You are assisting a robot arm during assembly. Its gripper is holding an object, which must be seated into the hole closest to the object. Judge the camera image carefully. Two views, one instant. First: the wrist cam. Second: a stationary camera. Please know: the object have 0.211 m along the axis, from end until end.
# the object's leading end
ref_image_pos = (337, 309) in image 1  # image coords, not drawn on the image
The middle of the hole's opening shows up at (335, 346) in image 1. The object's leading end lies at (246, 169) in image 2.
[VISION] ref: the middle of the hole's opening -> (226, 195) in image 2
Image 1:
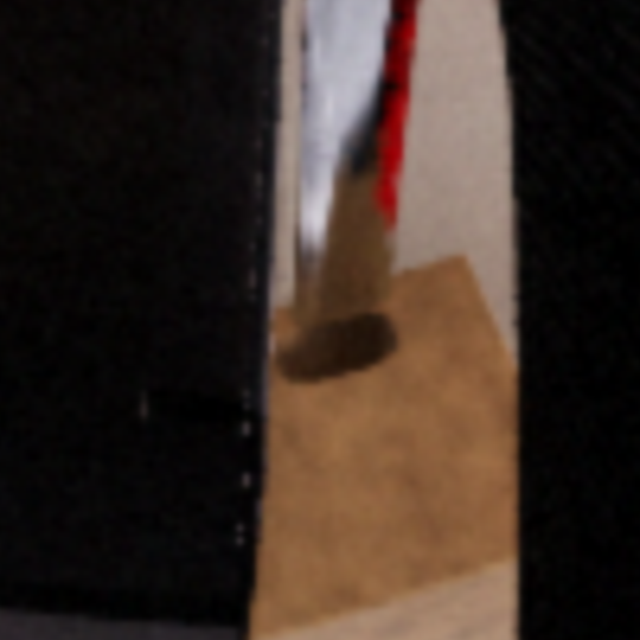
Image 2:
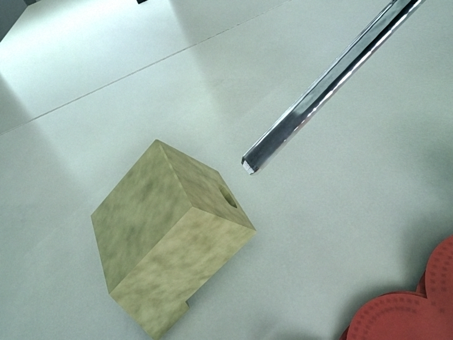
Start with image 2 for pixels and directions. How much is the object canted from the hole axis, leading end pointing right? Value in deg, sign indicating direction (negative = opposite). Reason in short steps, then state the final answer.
Leading end at (246, 169)
50 mm back along its center line: (340, 72)
If it were straight, that would be at (339, 72)
The difference has a component of 0.1 px right
At about 2.75 px/mm, that's 0.1 / 2.75 = 0.0 mm
Its rear end leans asin(0.0 / 50) = 0° that way
So: 0

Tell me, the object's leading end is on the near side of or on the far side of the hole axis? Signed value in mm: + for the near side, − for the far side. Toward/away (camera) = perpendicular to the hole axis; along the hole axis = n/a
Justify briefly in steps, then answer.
Image 2: leading end at (246, 169), hole at (226, 195)
Image 1: leading end at (337, 309), hole at (335, 346)
Let g be the gap along the axis, d the offset away from image 2's camera, and s the offset to the right in image 2
s ≈ -1.7 mm
In image 2 it looks 13.0 mm out along the axis: 0.96 g + 0.29 d = 13.0
In image 1 it looks -0.1 mm across the axis (right is positive): -0.88 d + 0.47 s = -0.1
Solving: g = 13.8 mm, d = -0.8 mm
So: 0.8

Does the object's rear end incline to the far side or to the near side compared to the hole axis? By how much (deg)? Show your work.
If it were straight, the object would be seen about 78° from end-on
It's seen about 78° from end-on
Its rear end leans 78 - 78 = 0°
So: 0°
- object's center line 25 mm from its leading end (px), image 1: (347, 195)
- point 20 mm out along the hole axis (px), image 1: (340, 267)
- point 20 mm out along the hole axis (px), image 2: (260, 160)
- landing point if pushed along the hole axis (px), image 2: (223, 192)
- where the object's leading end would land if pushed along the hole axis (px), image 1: (334, 361)

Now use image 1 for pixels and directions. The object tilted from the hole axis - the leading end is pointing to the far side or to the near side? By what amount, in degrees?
0°

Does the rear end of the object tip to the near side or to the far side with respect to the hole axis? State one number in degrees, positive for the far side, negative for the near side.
0
